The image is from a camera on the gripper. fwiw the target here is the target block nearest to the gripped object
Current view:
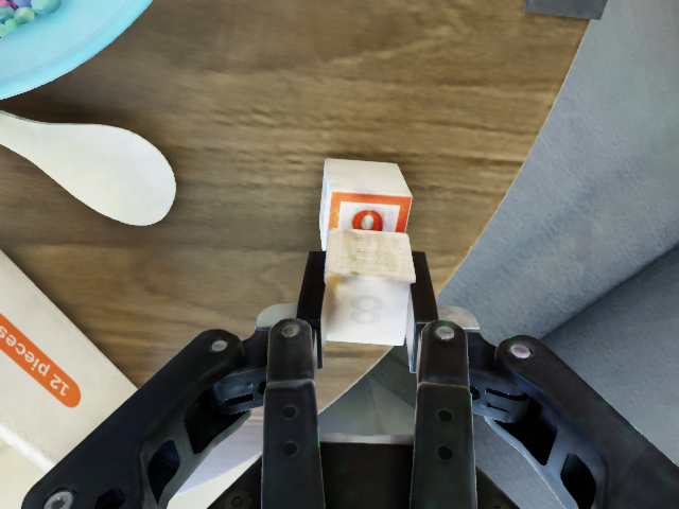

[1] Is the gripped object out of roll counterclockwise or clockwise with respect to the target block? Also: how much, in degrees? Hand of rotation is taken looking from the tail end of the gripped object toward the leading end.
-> 2 deg counterclockwise

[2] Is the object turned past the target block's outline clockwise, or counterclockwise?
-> counterclockwise

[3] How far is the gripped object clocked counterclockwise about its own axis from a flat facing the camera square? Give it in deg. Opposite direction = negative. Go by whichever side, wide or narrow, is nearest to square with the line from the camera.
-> -6

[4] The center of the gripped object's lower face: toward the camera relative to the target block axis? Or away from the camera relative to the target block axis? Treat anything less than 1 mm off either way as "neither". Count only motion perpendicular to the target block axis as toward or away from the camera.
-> away

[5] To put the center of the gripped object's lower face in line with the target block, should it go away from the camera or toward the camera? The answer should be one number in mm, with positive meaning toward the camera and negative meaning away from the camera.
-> 11.5

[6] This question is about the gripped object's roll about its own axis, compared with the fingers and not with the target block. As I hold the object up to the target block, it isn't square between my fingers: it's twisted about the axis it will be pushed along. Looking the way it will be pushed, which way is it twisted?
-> Clockwise

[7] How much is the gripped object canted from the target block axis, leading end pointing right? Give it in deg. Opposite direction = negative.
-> 6

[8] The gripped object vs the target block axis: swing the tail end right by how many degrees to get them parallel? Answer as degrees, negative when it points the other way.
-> 6

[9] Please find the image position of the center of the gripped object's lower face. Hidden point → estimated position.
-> (364, 262)

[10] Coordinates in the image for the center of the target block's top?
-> (366, 229)

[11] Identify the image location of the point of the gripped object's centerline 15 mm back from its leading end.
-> (365, 286)

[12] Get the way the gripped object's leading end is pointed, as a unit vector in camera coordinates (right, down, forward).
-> [0.03, -0.55, 0.83]

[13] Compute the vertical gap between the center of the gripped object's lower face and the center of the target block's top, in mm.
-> 3.3

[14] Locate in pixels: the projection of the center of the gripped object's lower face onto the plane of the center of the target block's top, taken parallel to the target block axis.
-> (363, 257)

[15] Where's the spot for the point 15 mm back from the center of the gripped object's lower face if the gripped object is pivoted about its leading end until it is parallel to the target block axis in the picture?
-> (369, 285)

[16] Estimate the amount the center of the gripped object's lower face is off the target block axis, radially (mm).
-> 12.0
